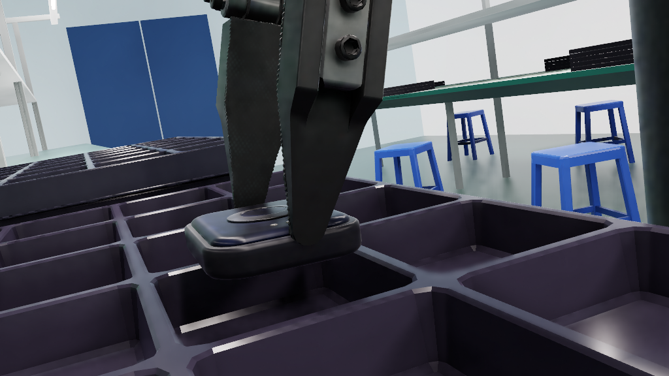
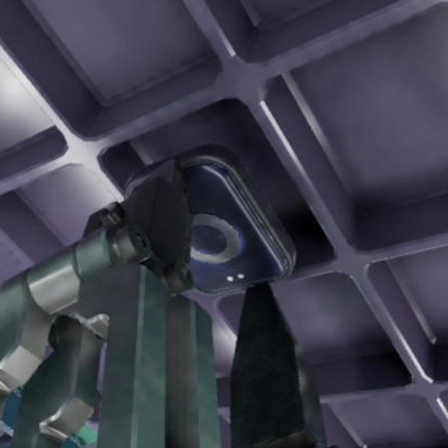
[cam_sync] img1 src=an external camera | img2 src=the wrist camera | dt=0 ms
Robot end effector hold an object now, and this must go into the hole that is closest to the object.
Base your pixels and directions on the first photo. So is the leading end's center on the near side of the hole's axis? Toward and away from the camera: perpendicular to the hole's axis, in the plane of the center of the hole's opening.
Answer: no
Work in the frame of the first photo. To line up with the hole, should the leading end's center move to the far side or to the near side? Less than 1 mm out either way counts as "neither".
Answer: near side
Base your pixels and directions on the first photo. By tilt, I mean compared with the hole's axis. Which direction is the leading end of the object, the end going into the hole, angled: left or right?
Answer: left
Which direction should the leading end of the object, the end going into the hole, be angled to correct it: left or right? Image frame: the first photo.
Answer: right
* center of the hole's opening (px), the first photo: (269, 278)
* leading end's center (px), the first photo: (269, 250)
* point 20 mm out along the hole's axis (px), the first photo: (256, 205)
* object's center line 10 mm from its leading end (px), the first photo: (264, 213)
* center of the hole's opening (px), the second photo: (218, 208)
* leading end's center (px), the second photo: (214, 217)
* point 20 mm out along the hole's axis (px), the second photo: (202, 251)
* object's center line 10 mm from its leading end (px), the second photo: (207, 238)
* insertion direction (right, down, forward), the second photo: [0.23, -0.65, 0.73]
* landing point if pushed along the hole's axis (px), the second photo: (219, 202)
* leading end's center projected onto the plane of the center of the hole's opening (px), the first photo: (274, 275)
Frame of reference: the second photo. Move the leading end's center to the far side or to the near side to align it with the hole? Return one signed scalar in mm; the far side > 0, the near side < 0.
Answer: 2.6
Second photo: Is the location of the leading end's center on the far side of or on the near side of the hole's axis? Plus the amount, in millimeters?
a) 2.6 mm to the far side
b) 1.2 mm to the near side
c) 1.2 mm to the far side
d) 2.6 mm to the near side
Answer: d
